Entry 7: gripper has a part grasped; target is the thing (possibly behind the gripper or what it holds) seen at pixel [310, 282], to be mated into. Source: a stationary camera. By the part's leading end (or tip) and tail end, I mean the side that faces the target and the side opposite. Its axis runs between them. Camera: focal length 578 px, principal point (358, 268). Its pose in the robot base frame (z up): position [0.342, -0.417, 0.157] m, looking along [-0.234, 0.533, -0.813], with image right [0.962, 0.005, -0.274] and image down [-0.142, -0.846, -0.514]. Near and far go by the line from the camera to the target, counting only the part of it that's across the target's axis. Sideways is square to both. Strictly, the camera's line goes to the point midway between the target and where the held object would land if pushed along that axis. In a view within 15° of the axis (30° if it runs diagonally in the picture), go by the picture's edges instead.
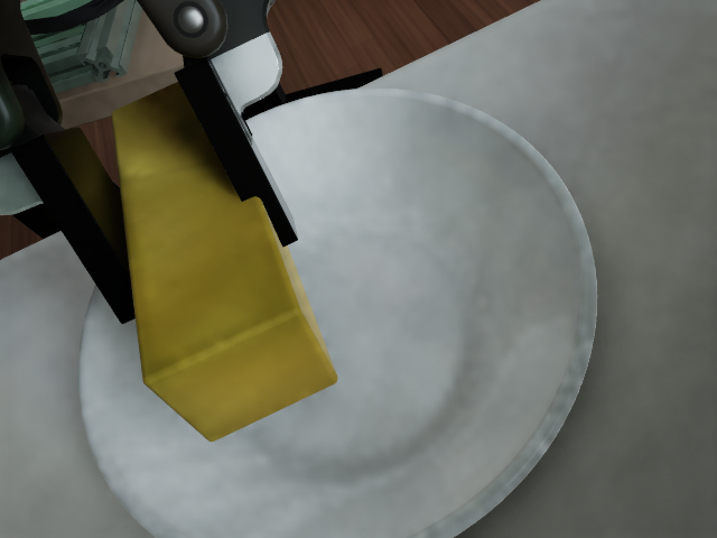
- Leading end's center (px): (234, 266)
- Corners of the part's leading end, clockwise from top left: (160, 185), (250, 144), (341, 384), (209, 445)
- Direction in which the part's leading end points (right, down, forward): [0.25, 0.58, 0.78]

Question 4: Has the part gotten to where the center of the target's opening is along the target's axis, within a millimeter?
No
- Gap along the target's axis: 12.5 mm
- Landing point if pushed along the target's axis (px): (255, 291)
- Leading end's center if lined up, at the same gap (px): (292, 256)

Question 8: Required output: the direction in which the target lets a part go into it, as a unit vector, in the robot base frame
[0.00, 0.00, -1.00]

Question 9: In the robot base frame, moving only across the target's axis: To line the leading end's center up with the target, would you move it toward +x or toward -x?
+x

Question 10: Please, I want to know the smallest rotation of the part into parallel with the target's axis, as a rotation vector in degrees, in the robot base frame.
[4, -1, 0]

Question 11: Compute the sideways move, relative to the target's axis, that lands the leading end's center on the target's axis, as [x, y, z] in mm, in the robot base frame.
[15.2, 0.4, 0.0]

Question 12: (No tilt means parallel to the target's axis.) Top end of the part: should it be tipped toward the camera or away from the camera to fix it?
toward

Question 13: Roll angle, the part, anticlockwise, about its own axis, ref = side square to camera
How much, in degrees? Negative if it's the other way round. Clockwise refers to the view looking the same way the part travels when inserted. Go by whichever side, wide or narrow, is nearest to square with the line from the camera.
-14

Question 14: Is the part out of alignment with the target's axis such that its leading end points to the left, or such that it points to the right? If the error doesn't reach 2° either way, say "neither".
Left
